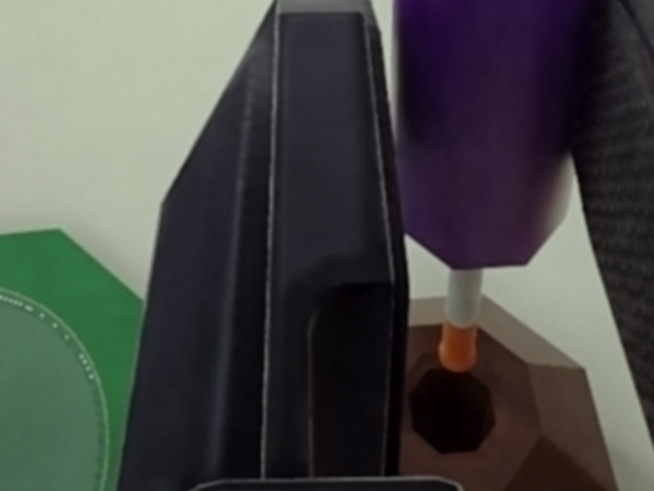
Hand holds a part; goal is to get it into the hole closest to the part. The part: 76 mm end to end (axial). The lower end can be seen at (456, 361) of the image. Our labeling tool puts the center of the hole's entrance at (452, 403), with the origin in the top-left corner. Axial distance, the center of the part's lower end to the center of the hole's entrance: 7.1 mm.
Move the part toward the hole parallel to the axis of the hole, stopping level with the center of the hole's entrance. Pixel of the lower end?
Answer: (453, 388)
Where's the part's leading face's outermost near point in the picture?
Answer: (454, 377)
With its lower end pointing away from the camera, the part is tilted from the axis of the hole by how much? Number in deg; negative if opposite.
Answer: 1
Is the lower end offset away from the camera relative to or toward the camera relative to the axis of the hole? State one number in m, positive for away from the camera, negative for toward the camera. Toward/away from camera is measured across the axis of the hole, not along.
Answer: 0.0019
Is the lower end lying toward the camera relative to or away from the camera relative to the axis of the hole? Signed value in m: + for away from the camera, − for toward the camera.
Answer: 0.0019
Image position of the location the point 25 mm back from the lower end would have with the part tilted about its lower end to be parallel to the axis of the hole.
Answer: (468, 248)
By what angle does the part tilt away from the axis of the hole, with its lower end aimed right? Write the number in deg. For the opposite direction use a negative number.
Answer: 0
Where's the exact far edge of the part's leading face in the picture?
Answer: (458, 345)
